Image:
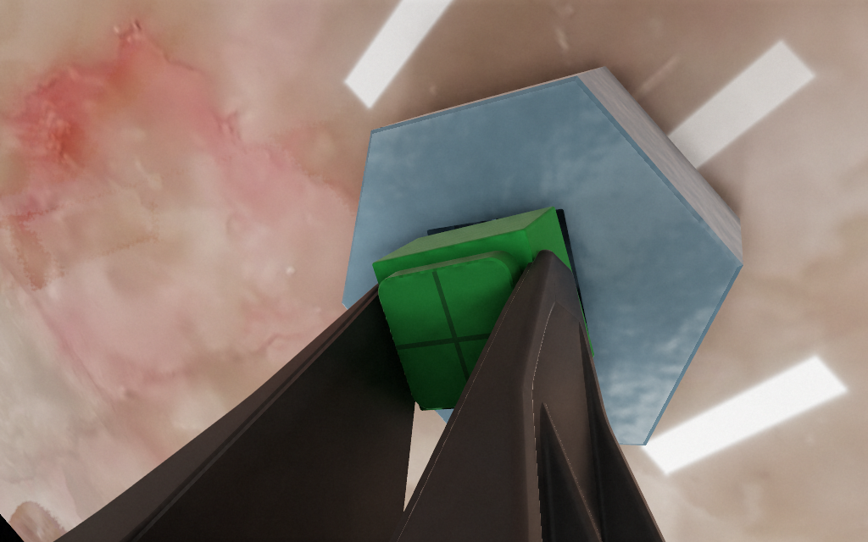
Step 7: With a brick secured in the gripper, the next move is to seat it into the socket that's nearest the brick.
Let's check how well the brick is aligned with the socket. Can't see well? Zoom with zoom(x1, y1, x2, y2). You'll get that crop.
zoom(380, 90, 720, 430)
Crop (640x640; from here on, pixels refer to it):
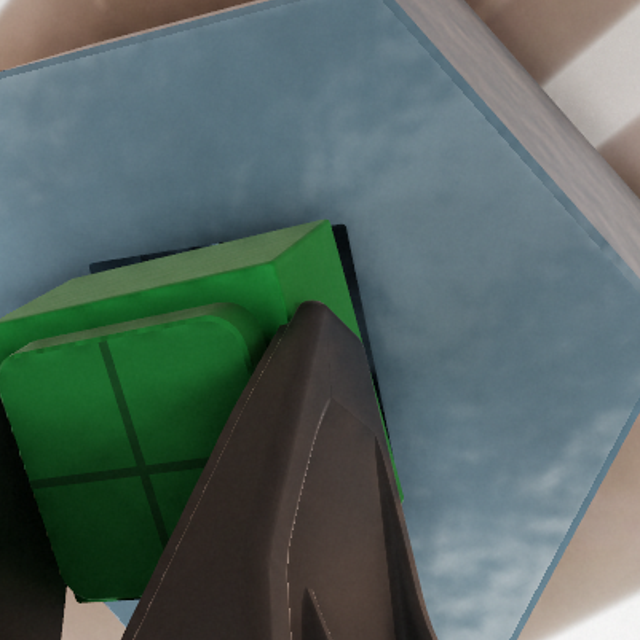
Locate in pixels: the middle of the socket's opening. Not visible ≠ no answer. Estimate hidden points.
(239, 373)
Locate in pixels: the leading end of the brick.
(230, 385)
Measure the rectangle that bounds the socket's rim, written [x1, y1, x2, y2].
[87, 223, 399, 498]
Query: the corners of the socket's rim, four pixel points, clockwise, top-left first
(87, 263), (345, 223), (399, 488), (151, 498)
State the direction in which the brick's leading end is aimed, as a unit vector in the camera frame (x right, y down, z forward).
[0.44, -0.30, 0.85]
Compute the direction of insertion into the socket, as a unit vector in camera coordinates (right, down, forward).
[0.42, -0.35, 0.84]
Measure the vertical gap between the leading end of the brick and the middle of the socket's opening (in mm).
9.7 mm
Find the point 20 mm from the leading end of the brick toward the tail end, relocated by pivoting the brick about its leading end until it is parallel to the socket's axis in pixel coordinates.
(164, 464)
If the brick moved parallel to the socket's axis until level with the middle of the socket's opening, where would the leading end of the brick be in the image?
(256, 353)
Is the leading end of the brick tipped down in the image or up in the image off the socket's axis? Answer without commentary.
Down
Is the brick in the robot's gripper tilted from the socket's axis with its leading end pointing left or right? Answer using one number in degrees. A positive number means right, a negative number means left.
1
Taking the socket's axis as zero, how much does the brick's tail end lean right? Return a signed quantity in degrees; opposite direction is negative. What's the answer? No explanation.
-1
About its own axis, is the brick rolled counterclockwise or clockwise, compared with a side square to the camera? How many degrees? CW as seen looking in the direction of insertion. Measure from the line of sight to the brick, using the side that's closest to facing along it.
Clockwise, 32°
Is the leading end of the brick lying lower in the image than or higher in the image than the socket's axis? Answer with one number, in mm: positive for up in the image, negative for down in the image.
2.9
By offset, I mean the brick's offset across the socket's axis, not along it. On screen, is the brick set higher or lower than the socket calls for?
higher
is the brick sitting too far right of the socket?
yes
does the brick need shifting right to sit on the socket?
no
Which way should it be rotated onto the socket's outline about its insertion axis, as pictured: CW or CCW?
CW
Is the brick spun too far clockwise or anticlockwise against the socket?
anticlockwise
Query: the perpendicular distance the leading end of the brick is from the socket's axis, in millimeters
3.5 mm
